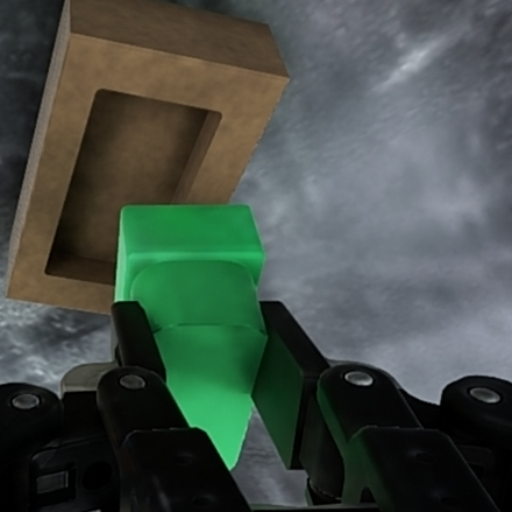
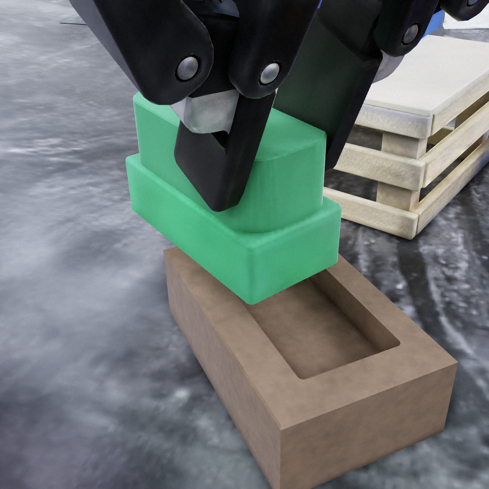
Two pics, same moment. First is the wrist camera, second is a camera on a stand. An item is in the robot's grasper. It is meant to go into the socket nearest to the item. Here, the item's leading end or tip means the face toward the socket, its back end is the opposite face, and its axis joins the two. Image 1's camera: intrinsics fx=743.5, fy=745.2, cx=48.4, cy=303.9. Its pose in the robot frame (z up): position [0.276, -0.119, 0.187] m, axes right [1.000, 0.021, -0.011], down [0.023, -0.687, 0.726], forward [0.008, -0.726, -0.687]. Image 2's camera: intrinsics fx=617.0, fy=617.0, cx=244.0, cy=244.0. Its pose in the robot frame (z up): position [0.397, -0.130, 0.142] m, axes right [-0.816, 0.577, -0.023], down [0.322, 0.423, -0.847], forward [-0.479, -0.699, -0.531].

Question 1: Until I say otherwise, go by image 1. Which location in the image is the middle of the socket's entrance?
(124, 201)

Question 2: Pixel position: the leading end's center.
(172, 297)

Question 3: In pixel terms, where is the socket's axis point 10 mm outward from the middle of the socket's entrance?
(127, 225)

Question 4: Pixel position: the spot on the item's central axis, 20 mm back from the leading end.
(181, 353)

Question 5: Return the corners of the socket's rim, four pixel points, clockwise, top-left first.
(96, 87), (224, 112), (146, 291), (43, 274)

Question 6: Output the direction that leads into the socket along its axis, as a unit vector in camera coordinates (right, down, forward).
[0.01, -0.73, 0.69]

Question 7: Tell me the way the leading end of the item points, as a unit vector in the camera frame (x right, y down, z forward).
[0.00, -0.71, 0.71]

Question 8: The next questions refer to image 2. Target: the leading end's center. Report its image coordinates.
(227, 233)

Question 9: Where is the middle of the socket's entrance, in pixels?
(296, 297)

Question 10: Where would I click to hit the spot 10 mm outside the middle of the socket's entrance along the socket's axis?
(296, 270)

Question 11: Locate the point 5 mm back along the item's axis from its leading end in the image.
(227, 219)

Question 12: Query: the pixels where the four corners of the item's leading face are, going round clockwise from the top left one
(130, 208), (210, 180), (339, 262), (250, 307)

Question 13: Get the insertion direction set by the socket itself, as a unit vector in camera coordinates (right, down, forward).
[0.02, 0.85, 0.53]

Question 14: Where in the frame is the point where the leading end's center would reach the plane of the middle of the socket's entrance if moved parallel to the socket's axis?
(229, 287)

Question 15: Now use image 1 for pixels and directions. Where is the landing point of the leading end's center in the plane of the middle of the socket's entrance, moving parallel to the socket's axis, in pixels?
(165, 248)

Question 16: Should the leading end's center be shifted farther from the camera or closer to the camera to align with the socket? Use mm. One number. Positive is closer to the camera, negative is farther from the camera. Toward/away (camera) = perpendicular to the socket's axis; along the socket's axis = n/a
19.1

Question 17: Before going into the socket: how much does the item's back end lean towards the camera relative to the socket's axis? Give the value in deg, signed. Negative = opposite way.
1

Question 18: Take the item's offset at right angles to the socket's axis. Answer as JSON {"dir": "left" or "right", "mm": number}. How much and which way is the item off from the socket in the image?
{"dir": "right", "mm": 9.8}

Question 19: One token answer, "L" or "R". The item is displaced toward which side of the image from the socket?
R

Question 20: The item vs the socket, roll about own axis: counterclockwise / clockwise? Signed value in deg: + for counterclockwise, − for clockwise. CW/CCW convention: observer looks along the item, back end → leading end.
13

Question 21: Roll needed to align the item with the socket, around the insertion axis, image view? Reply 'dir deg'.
cw 13

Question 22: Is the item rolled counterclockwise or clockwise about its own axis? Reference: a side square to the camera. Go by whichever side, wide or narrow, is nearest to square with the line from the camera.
clockwise
